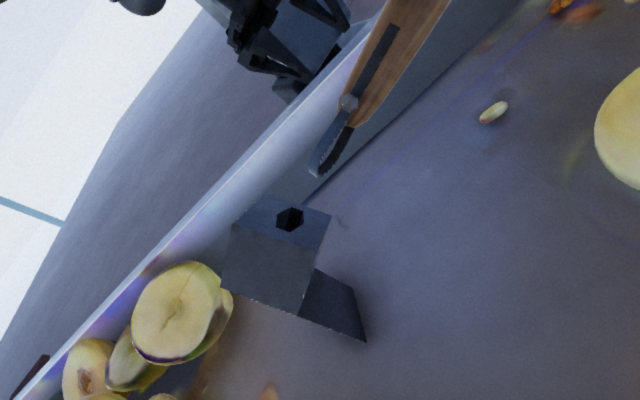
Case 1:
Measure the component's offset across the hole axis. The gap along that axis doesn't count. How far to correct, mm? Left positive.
5.0 mm
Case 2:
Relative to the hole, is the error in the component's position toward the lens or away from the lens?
Toward the lens
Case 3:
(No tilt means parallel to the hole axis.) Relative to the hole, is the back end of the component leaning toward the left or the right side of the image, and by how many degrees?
Toward the right side, 14 degrees
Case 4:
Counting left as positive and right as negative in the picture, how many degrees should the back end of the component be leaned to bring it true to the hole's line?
14°
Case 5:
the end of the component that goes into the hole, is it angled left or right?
left
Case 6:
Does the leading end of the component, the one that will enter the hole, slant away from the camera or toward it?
toward
